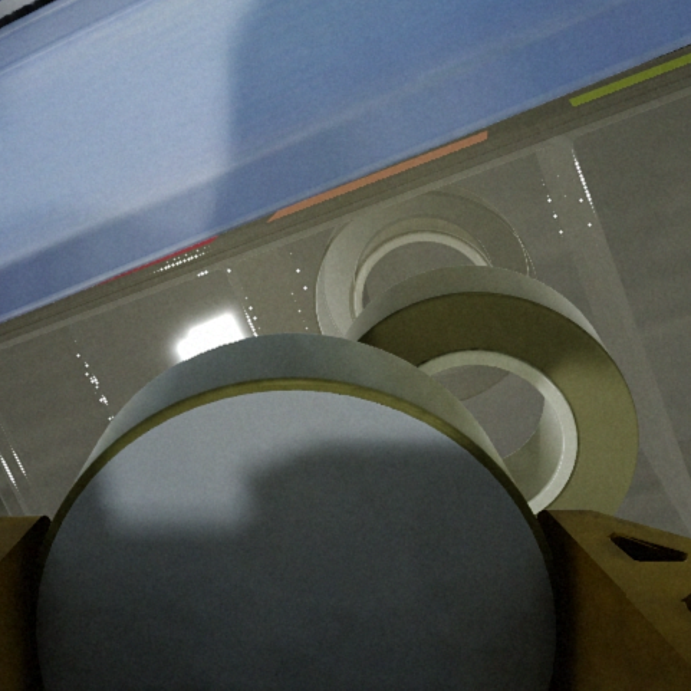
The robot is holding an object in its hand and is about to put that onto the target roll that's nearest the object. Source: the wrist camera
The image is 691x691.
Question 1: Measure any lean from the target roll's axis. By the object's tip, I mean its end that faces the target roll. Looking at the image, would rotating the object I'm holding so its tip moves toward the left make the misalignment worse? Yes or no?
Yes

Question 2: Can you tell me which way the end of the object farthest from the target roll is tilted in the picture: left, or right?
Right

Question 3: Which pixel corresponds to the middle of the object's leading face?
(294, 546)

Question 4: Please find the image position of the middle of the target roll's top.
(475, 442)

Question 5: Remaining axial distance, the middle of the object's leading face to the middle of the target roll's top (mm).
46.4 mm

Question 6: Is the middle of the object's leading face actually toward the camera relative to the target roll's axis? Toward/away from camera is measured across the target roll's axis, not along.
yes

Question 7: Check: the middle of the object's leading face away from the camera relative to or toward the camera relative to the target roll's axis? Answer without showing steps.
toward

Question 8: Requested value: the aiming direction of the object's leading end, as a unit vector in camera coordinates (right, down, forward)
[0.02, -0.14, 0.99]

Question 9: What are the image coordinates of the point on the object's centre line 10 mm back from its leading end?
(294, 592)

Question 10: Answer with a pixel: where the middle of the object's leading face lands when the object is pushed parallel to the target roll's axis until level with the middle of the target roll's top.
(330, 391)

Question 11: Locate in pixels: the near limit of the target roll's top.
(482, 292)

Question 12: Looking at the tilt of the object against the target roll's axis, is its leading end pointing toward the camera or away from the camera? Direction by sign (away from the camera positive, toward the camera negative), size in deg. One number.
5

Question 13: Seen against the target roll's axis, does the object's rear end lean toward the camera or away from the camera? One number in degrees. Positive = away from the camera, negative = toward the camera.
-5

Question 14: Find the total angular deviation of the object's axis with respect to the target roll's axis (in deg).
9
